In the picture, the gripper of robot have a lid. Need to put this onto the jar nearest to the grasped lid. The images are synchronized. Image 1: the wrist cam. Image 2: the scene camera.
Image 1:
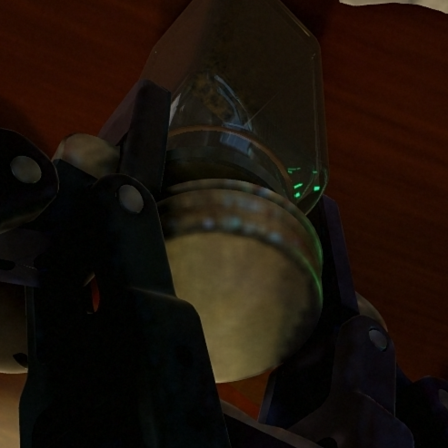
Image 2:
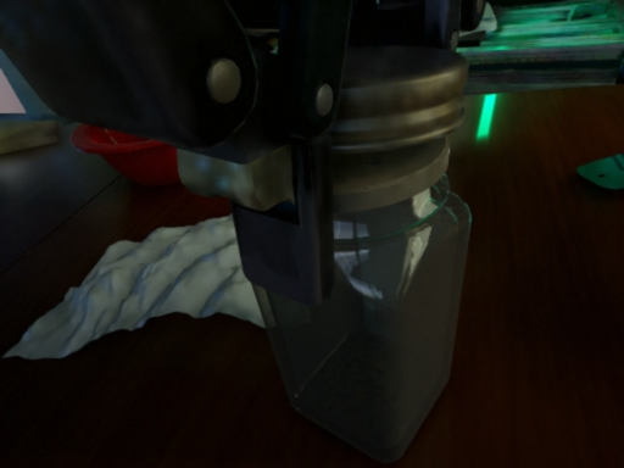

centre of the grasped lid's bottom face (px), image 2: x=351, y=118
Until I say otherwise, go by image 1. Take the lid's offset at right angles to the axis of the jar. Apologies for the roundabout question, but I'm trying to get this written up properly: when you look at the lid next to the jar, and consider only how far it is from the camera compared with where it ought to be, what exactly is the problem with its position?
It's too far from the camera
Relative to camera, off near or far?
Far
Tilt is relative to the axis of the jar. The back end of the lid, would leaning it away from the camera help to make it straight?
No
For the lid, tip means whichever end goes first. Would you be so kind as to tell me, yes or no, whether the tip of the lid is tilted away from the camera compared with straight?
No
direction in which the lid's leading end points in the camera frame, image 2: [0.07, 0.85, 0.53]
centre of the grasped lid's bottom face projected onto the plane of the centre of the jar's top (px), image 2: x=353, y=138
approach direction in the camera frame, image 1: [0.08, -0.56, 0.83]
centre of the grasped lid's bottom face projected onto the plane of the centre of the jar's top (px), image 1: x=214, y=253
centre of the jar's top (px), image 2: x=348, y=146
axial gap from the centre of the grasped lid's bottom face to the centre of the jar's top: 4.9 mm
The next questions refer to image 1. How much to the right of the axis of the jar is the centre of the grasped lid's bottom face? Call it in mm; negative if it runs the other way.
3.8
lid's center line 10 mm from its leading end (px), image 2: x=350, y=71
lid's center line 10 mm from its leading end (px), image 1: x=213, y=306
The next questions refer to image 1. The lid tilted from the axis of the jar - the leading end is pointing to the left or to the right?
left
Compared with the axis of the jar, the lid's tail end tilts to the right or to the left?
right
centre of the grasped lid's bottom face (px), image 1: x=213, y=268
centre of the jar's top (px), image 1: x=197, y=246
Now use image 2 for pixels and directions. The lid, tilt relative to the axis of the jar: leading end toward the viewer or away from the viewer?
toward
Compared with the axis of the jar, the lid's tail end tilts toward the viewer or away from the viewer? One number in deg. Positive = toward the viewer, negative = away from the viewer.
-4
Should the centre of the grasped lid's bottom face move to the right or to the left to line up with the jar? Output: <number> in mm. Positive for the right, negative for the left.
-1.2
